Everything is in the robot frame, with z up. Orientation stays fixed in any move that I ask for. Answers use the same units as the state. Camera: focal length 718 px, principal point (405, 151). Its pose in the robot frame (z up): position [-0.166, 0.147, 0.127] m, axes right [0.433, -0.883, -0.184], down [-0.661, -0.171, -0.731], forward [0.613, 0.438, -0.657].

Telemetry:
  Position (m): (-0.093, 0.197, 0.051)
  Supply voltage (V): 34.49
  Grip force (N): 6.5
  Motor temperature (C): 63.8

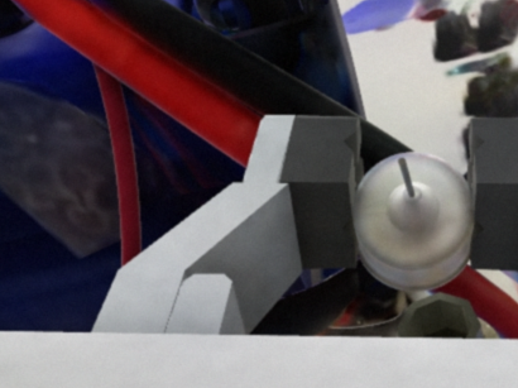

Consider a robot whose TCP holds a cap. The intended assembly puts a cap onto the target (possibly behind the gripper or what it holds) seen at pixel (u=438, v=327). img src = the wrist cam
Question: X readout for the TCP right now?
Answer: -0.093 m
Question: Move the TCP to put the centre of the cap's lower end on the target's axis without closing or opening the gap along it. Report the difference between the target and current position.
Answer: (-0.007, -0.005, 0.000)
